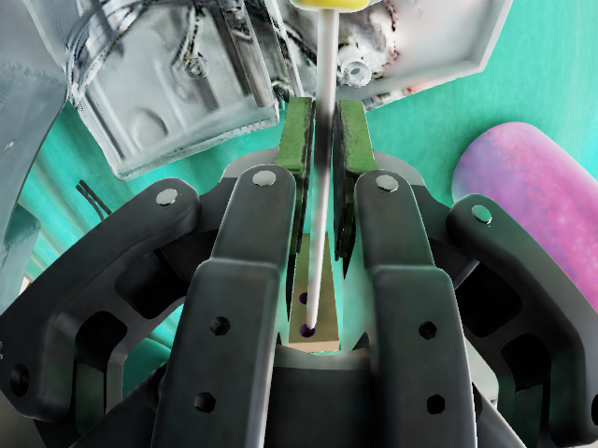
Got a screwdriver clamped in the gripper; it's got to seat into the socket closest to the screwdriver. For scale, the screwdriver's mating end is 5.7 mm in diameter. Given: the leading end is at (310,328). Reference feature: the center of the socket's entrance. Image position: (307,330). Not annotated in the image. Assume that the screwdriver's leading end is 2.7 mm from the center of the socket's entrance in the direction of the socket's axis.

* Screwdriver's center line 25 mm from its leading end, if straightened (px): (307,307)
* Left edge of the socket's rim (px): (299,331)
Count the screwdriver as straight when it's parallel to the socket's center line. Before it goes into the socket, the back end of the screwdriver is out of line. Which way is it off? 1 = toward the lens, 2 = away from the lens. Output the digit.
2
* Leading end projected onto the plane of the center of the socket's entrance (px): (310,330)
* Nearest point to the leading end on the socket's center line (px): (307,328)
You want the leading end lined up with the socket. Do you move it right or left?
Left
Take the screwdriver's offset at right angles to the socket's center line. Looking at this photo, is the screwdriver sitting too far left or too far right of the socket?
It's sitting too far right.
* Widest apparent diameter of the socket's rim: 15 px
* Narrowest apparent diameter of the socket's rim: 13 px
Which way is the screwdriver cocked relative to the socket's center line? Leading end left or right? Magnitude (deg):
6° left
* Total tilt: 8°
